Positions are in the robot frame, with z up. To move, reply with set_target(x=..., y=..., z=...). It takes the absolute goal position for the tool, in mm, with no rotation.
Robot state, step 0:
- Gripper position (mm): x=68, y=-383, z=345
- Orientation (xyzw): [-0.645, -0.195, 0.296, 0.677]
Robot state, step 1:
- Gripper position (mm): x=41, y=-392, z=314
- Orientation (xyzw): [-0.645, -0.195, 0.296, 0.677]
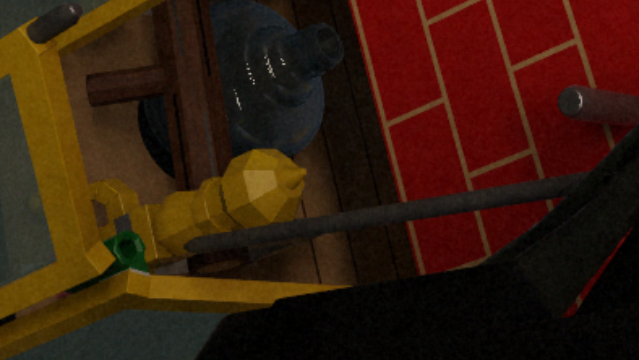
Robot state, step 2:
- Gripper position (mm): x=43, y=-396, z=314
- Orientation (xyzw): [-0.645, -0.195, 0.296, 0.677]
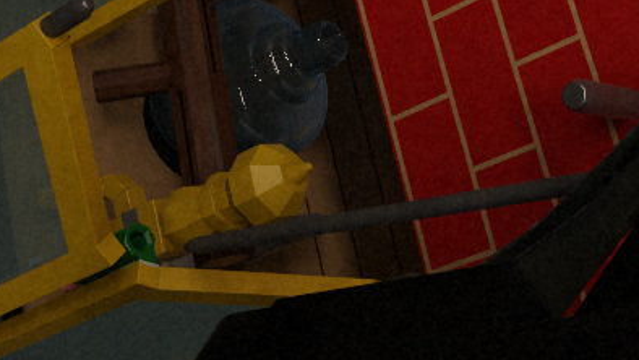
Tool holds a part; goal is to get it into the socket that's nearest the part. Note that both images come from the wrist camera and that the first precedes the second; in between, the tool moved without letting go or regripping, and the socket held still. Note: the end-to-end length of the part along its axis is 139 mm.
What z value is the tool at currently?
314 mm

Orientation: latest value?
[-0.645, -0.195, 0.296, 0.677]

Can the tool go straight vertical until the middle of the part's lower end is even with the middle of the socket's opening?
set_target(x=43, y=-396, z=298)
